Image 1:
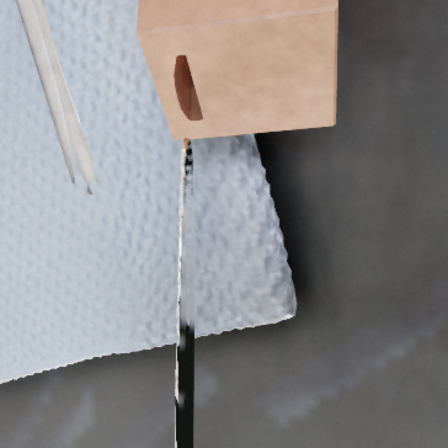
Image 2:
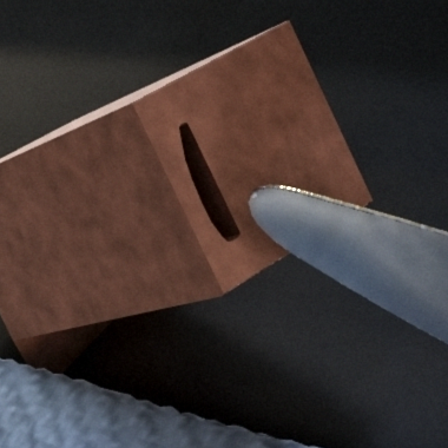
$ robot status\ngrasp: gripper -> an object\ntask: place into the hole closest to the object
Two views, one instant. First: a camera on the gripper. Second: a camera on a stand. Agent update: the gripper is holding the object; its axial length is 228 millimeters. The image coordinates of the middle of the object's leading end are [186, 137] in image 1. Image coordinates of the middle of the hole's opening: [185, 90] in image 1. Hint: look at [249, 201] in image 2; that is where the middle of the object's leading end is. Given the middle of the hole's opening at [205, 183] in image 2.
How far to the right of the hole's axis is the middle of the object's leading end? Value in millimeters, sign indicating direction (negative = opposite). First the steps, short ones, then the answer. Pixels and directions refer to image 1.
Leading end at [186, 137], hole at [185, 90]
Gap along the axis ≈ 7.5 mm
Pushed straight in, it lands at [187, 105]
Its miss has a component of 2.9 px to the right
Scale that way ≈ 5.2 px/mm
Offset = 2.9 / 5.2 = 0.6 mm
Answer: 0.6
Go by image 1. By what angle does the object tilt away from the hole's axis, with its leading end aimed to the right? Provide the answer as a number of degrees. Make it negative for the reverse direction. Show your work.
Leading end at [186, 137]
50 mm back along its center line: [182, 388]
If it were straight, that would be at [178, 390]
The difference has a component of 4.4 px to the right
At about 5.35 px/mm, that's 4.4 / 5.35 = 0.8 mm
Its back end leans asin(0.8 / 50) = 1° that way, so its leading end points to the left
Answer: -1
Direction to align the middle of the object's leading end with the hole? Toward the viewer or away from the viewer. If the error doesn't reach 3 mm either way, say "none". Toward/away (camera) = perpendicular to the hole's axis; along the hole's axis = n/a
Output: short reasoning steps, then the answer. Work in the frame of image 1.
Image 1: leading end at [186, 137], hole at [185, 90]
Image 2: leading end at [249, 201], hole at [205, 183]
Let g be the gap along the axis, d the offset away from image 1's camera, and s the offset to the right in image 1
s ≈ 0.6 mm
In image 1 it looks 8.5 mm out along the axis: 0.77 g + 0.63 d = 8.5
In image 2 it looks 4.3 mm across the axis (down is positive): 1.0 d + 0.05 s = 4.3
Solving: g = 7.5 mm, d = 4.3 mm
Answer: toward
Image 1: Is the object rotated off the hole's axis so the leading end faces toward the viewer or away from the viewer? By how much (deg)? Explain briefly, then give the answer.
If it were straight, the object would be seen about 54° from end-on
It's seen about 86° from end-on
Its back end leans 86 - 54 = 32° away from the viewer, so its leading end points toward the viewer
Answer: toward, 32 deg
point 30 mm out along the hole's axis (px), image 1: [180, 231]
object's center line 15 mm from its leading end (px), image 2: [330, 238]
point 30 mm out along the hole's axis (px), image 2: [355, 133]
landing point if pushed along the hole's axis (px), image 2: [215, 211]
